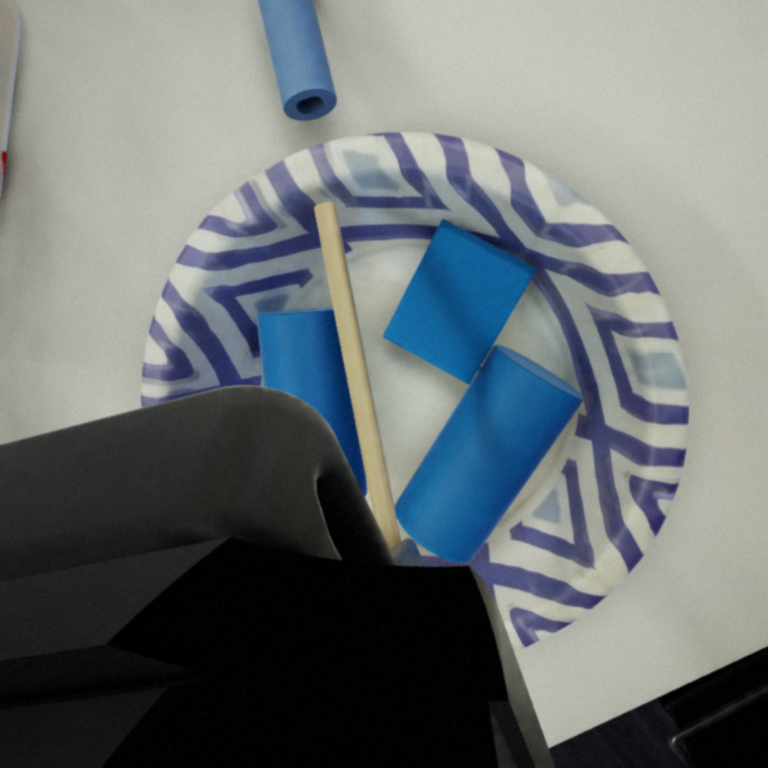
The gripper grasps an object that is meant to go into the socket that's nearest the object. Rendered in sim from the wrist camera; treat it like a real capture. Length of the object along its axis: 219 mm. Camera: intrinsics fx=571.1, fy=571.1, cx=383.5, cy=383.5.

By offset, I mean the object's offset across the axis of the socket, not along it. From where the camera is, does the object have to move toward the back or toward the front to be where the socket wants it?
back

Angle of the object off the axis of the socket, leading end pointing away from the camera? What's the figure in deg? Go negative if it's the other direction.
+6
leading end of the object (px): (324, 206)
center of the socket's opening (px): (310, 105)
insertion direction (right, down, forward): [-0.23, -0.97, 0.06]
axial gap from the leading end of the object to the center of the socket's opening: 31 mm
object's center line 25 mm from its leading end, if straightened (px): (347, 300)
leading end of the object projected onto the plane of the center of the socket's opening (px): (297, 92)
